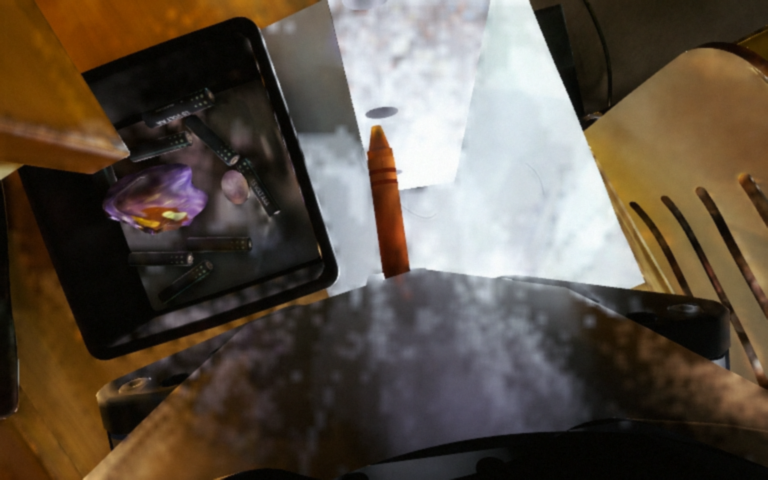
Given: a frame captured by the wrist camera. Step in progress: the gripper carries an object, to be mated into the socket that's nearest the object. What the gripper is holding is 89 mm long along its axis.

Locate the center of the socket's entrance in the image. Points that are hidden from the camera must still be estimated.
x=381, y=112

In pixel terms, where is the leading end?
x=376, y=125

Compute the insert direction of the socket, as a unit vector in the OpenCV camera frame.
[-0.13, -0.94, 0.30]

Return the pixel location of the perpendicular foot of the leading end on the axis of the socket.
x=382, y=119

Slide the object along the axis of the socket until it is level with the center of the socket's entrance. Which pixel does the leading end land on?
x=375, y=119

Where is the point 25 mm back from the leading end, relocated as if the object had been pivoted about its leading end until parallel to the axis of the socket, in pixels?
x=383, y=178

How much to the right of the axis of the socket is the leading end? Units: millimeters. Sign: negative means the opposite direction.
-3.2

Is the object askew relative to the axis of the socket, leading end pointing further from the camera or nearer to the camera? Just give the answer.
nearer

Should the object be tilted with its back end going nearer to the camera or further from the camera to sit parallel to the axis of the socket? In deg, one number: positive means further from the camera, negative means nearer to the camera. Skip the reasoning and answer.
-14

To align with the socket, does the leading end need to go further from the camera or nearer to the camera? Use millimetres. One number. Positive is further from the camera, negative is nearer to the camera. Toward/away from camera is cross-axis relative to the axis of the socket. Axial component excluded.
-3.8

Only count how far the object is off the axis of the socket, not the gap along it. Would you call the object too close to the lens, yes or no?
No
